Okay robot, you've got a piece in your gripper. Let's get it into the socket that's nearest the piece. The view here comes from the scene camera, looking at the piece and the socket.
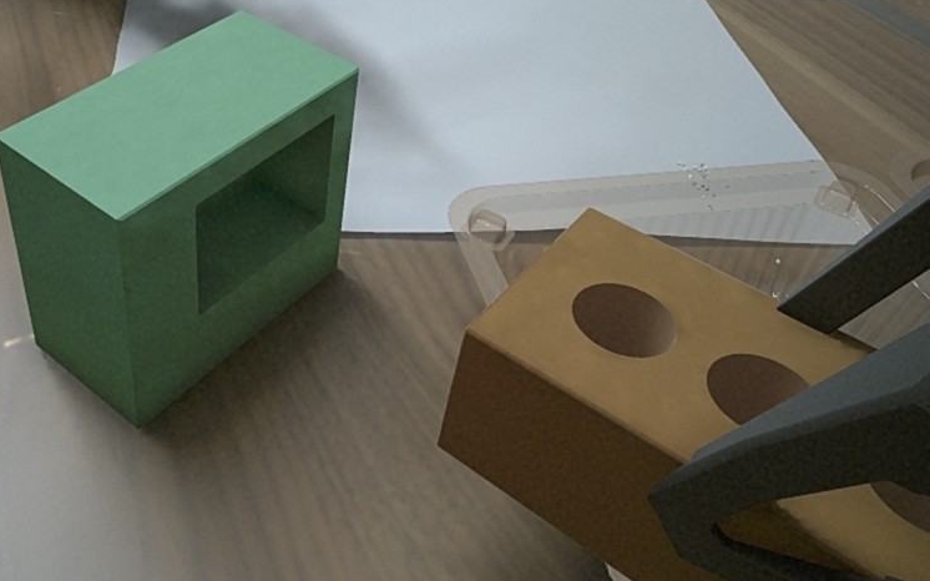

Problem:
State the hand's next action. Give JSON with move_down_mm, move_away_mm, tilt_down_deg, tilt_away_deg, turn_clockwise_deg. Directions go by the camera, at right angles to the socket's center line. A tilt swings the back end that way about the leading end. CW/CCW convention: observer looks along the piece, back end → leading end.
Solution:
{"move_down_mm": 8.1, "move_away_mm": 9.7, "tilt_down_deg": 0, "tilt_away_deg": 1, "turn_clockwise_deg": -1}

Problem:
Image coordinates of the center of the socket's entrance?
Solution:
[267, 214]

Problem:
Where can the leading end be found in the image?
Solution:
[512, 323]

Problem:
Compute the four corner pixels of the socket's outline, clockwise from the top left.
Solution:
[195, 205], [334, 113], [324, 220], [198, 317]

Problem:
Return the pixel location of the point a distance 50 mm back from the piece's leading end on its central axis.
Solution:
[729, 450]

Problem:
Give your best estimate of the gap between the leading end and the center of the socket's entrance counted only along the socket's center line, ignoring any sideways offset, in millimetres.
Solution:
74.5 mm

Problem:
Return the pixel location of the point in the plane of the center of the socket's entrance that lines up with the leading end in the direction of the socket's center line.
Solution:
[267, 179]
